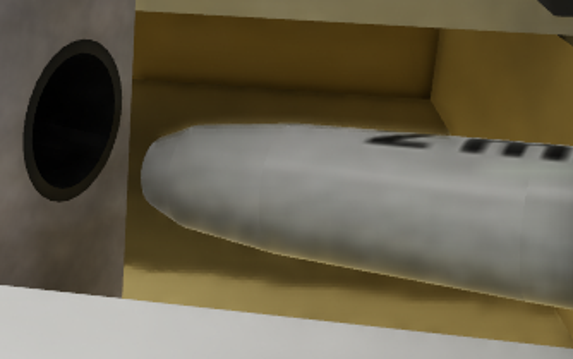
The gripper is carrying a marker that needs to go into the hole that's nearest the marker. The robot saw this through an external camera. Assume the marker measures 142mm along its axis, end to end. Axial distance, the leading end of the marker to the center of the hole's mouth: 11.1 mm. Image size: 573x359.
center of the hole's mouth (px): (75, 121)
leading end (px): (157, 171)
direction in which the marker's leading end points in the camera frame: [-0.82, -0.09, 0.57]
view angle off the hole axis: 57°
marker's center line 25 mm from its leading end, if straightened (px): (318, 210)
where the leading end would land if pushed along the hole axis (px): (95, 156)
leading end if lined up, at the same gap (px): (139, 135)
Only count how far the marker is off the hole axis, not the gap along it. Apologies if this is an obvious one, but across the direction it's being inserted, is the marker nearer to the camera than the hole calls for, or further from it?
further
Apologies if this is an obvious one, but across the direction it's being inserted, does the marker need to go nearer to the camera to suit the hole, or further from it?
nearer
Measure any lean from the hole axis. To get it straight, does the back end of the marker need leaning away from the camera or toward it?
Away from the camera
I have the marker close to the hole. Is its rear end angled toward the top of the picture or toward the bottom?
Top
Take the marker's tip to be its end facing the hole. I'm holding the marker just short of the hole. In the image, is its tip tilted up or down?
Down
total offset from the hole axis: 9.0 mm
